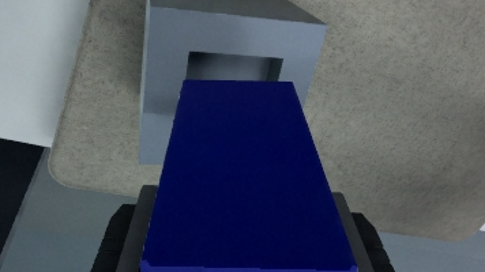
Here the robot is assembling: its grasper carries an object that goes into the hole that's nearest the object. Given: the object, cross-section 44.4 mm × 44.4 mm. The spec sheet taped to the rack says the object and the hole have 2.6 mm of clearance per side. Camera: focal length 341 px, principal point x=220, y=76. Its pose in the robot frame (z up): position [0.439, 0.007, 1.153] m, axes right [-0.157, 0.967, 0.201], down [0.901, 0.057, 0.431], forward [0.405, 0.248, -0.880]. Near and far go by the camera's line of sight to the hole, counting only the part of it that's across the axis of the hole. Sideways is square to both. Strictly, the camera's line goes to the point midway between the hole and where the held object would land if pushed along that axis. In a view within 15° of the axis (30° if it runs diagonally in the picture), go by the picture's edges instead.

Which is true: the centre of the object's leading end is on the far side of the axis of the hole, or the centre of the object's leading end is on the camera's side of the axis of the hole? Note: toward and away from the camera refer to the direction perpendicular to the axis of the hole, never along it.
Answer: Camera's side
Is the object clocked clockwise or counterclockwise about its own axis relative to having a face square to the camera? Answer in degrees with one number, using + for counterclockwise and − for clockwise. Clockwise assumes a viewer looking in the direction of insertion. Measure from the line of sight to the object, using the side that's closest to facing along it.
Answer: -4
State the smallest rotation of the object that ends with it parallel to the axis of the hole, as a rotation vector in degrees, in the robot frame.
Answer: [-12, -4, 0]
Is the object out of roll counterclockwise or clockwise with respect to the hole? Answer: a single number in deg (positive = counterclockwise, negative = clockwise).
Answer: 9
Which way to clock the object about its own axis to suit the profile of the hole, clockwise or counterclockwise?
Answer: Clockwise
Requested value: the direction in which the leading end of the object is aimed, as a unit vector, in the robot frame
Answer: [-0.07, 0.21, -0.98]
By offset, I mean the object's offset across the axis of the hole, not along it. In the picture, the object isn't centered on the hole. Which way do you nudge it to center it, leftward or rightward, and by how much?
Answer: Rightward, 2.4 mm
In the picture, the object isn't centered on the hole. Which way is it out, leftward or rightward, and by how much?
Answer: Leftward, 2.4 mm
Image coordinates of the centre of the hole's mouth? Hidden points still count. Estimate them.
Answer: x=229, y=97
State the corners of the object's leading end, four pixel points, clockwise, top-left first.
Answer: x=182, y=78, x=293, y=80, x=282, y=164, x=186, y=162
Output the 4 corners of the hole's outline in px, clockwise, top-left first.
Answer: x=188, y=50, x=284, y=57, x=264, y=137, x=177, y=136
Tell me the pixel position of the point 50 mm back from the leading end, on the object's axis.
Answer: x=240, y=223
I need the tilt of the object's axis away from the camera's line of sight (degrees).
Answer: 36 degrees
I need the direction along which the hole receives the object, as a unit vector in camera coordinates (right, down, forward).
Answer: [-0.20, -0.43, 0.88]
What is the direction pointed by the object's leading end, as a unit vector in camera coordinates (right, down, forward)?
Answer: [0.02, -0.47, 0.88]
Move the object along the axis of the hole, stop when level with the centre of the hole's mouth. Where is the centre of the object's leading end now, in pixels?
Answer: x=220, y=88
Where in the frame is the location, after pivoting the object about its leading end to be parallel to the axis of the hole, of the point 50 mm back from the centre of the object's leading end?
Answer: x=276, y=216
